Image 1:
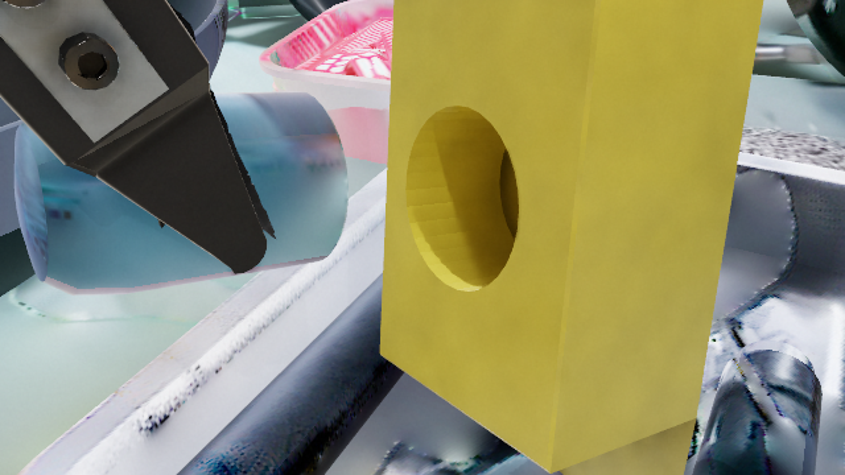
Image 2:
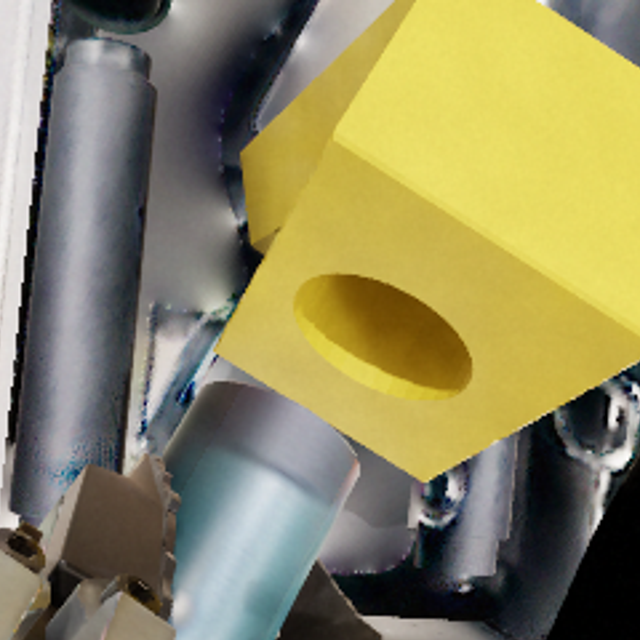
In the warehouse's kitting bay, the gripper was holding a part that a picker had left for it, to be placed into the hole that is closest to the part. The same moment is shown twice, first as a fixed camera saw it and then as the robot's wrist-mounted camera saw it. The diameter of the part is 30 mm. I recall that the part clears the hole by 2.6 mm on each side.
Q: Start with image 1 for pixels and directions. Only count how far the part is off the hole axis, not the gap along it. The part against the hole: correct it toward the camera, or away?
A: toward the camera

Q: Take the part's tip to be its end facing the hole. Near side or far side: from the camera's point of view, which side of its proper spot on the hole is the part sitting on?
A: Far side

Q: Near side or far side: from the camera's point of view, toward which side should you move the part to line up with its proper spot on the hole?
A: Near side

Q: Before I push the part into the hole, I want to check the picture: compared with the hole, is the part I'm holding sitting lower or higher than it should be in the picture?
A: higher
